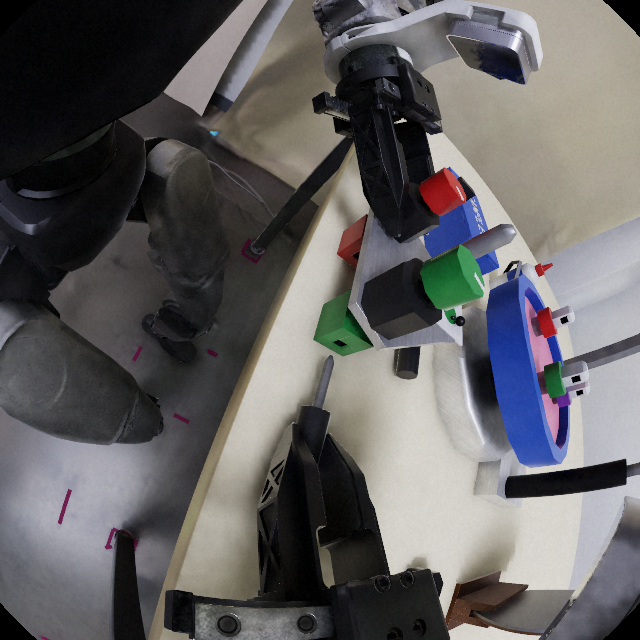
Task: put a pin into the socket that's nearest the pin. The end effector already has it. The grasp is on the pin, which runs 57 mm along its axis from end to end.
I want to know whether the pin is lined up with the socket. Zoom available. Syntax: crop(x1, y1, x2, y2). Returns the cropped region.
crop(290, 320, 390, 420)
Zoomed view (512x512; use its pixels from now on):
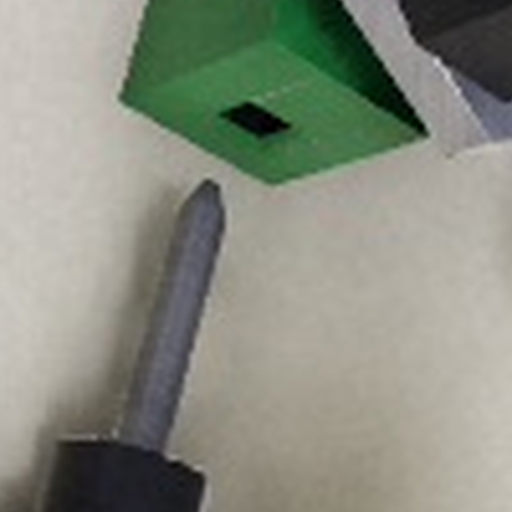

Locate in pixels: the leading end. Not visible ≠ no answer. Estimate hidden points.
[211, 181]

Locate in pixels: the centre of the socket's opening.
[254, 124]

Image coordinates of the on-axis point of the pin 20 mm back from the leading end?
[160, 370]

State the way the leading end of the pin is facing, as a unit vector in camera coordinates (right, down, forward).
[0.25, -0.83, 0.49]

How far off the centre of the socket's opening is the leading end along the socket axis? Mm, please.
9.4 mm

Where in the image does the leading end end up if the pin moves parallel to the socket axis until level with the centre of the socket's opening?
[232, 100]

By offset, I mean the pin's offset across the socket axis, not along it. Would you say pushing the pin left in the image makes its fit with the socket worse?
Yes

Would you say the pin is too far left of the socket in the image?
Yes
